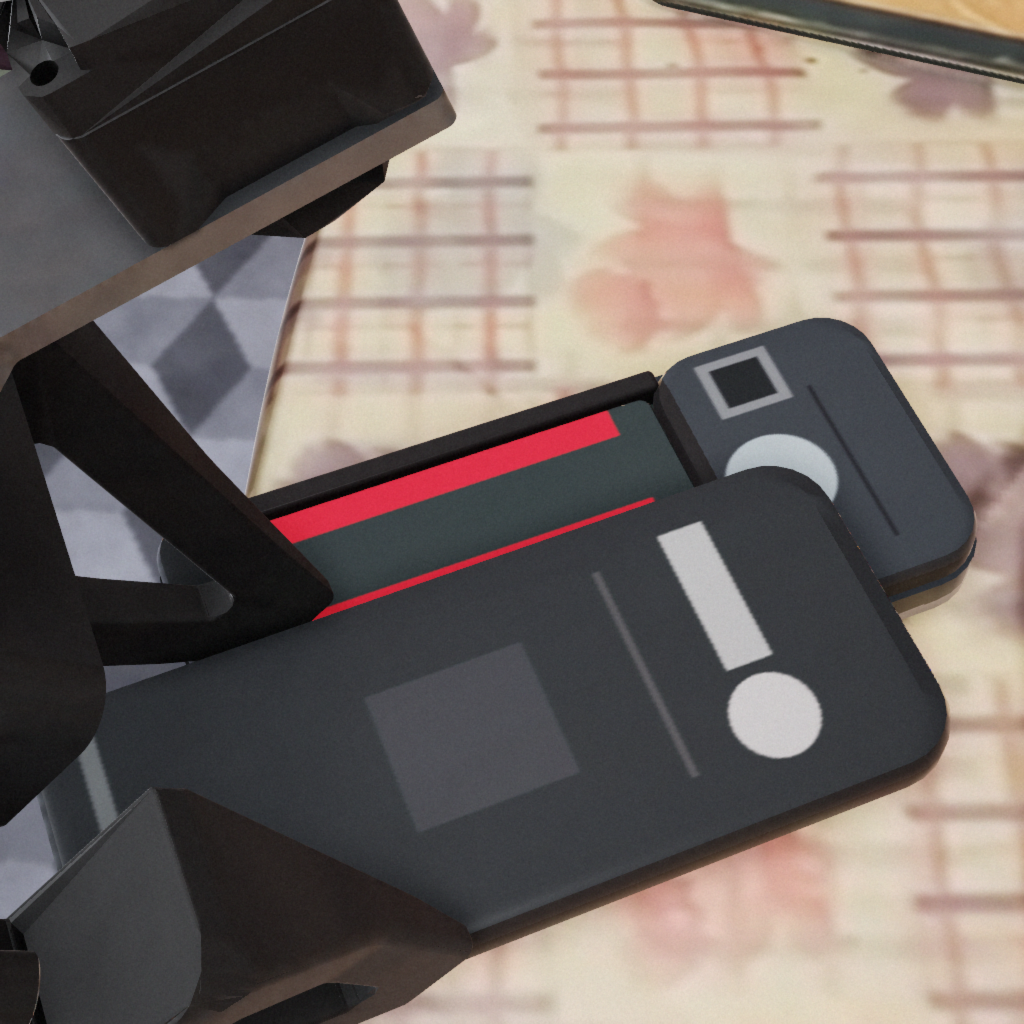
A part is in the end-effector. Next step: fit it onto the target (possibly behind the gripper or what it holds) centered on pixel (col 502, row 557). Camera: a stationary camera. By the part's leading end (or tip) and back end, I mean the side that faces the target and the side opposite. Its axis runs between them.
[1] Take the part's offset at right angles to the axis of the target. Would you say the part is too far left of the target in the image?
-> Yes

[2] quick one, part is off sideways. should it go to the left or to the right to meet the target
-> to the right

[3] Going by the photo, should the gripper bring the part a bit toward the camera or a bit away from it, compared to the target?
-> A bit away from the camera, 32.6 mm.

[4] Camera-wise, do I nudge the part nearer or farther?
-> farther
